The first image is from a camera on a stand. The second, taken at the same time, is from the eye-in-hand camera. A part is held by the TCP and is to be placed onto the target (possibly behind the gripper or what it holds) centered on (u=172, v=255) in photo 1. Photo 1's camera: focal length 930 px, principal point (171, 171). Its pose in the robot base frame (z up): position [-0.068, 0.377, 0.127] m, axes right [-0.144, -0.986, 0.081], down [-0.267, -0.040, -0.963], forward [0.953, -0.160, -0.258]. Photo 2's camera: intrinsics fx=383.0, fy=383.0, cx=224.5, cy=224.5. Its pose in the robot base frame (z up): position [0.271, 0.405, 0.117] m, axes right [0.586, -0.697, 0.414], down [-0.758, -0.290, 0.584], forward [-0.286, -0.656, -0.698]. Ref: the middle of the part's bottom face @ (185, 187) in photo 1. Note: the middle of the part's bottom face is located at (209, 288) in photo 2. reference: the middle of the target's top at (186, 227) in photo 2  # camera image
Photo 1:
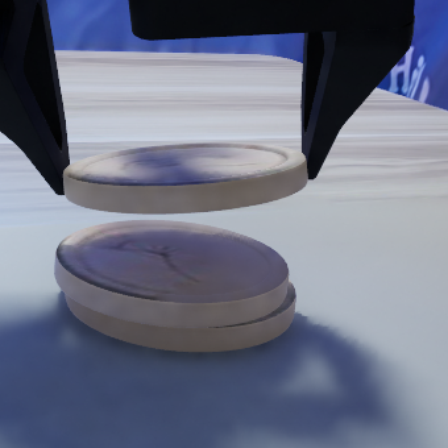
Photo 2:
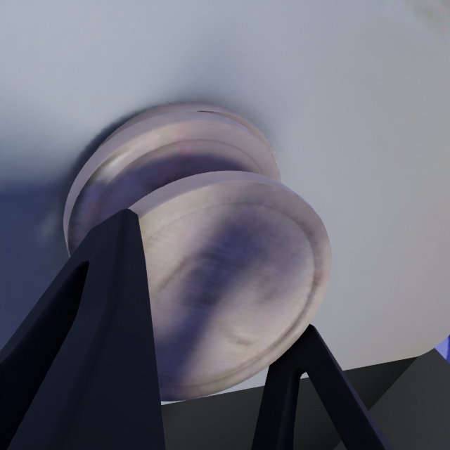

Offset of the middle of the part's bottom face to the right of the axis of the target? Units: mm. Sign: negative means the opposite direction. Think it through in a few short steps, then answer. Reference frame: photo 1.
Leading end at (185, 187), target at (172, 255)
Gap along the axis ≈ 25.4 mm
Pushed straight on, it lands at (179, 260)
Its miss has a component of 7.3 px to the right
Scale that way ≈ 2.98 px/mm
Offset = 7.3 / 2.98 = 2.4 mm
So: 2.4
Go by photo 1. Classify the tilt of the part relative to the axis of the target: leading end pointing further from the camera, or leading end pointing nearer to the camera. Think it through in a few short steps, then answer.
If it were straight, the part would be seen about 74° from end-on
It's seen about 79° from end-on
Its back end leans 79 - 74 = 5° further from the camera, so its leading end points nearer to the camera
So: Nearer
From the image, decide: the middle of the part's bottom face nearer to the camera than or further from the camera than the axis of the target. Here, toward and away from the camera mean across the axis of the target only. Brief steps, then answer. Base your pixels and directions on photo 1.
Photo 1: leading end at (185, 187), target at (172, 255)
Photo 2: leading end at (209, 288), target at (186, 227)
Let g be the gap along the axis, d the offset away from photo 1's camera, and s the offset to the right in photo 1
s ≈ 2.4 mm
In photo 1 it looks 22.4 mm out along the axis: 0.94 g + 0.34 d = 22.4
In photo 2 it looks -3.3 mm across the axis (right is positive): 0.94 d + 0.35 s = -3.3
Solving: g = 25.4 mm, d = -4.4 mm
So: Nearer
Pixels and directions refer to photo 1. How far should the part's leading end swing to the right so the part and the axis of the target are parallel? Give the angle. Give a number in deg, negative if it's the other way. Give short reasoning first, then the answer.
Leading end at (185, 187)
10 mm back along its center line: (184, 157)
If it were straight, that would be at (188, 158)
The difference has a component of 4.4 px to the left
At about 3.08 px/mm, that's 4.4 / 3.08 = 1.4 mm
Its back end leans asin(1.4 / 10) = 8° that way, so its leading end points to the right
So: -8
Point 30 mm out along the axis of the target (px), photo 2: (221, 286)
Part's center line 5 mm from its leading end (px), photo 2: (215, 298)
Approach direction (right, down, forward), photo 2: [-0.41, -0.58, 0.70]
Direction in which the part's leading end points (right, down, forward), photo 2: [-0.38, -0.46, 0.80]
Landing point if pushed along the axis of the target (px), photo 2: (182, 239)
